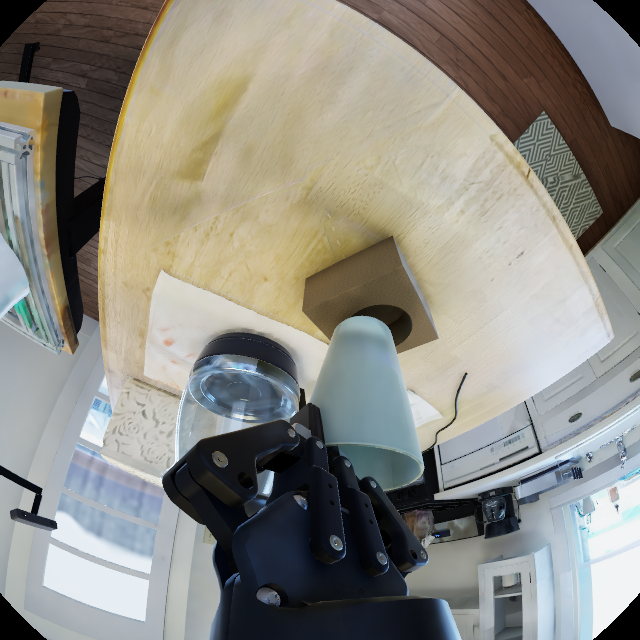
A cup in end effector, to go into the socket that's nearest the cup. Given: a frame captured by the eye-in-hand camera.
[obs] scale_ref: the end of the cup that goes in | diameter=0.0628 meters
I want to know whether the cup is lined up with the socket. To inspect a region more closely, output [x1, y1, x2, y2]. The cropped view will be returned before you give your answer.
[190, 220, 540, 570]
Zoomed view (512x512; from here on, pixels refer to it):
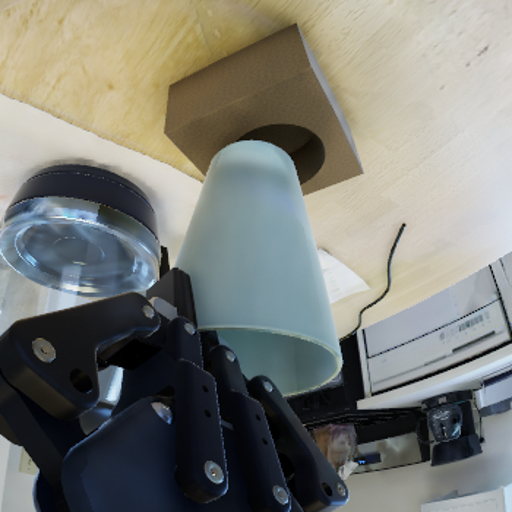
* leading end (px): [252, 173]
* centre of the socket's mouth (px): [276, 160]
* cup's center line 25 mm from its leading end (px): [251, 202]
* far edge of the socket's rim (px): [278, 191]
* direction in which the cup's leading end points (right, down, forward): [0.13, -0.63, 0.77]
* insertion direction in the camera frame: [0.03, -0.72, 0.70]
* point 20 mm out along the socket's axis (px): [279, 183]
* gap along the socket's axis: 18.4 mm
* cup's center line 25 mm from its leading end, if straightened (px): [254, 205]
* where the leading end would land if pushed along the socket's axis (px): [250, 152]

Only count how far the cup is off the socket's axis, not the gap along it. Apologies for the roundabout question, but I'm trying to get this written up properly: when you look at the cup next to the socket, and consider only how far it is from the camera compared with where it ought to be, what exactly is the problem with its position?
It's too close to the camera

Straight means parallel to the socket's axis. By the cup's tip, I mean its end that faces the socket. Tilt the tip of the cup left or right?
Left

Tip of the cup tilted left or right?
Right

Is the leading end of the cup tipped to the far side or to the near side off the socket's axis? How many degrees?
7° to the far side

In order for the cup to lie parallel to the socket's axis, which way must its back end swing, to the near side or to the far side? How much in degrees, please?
7° to the far side
